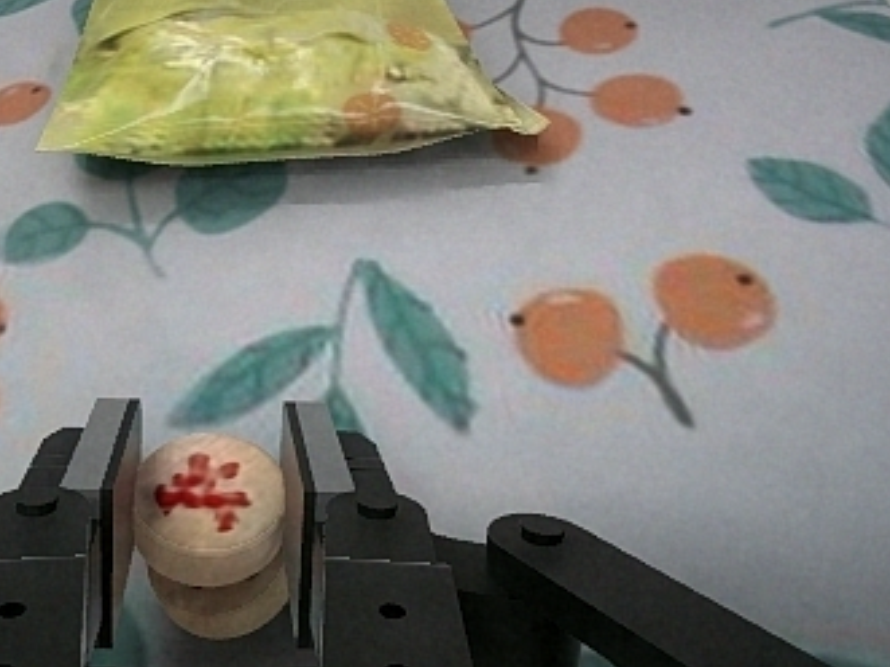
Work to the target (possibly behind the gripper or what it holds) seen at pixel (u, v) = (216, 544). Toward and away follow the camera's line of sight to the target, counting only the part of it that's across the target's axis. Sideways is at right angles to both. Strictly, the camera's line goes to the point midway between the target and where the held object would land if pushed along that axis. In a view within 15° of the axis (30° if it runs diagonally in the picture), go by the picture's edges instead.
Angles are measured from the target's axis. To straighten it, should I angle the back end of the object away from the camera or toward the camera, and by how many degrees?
Toward the camera, 3 degrees
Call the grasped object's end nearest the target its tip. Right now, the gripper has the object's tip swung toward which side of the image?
Left
